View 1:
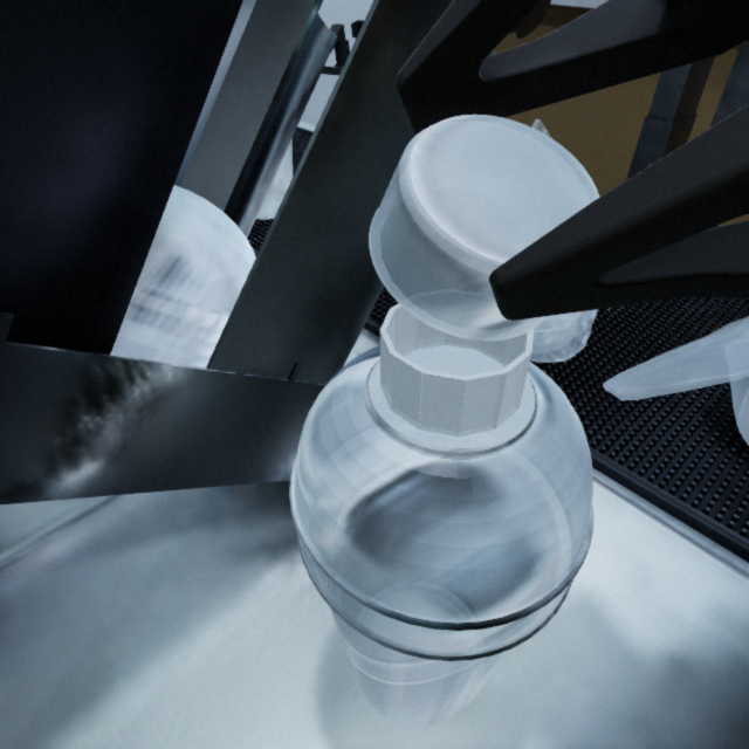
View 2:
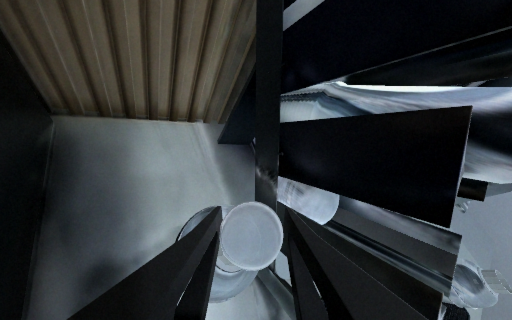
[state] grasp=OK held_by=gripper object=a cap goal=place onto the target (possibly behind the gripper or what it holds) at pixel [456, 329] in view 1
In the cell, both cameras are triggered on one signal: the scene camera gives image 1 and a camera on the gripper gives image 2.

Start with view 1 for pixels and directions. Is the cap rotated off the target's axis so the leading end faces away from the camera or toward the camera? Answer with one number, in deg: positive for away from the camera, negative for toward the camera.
20
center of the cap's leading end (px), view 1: (466, 254)
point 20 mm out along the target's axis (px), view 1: (464, 253)
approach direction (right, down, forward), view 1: [0.01, 0.76, 0.66]
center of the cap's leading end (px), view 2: (252, 235)
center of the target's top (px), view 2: (242, 239)
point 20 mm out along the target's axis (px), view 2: (252, 235)
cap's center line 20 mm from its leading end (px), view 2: (253, 231)
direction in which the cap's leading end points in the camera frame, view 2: [-0.04, 0.50, 0.86]
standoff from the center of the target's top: 20.0 mm
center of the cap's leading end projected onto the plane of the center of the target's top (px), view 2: (241, 239)
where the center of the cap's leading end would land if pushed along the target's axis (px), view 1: (458, 330)
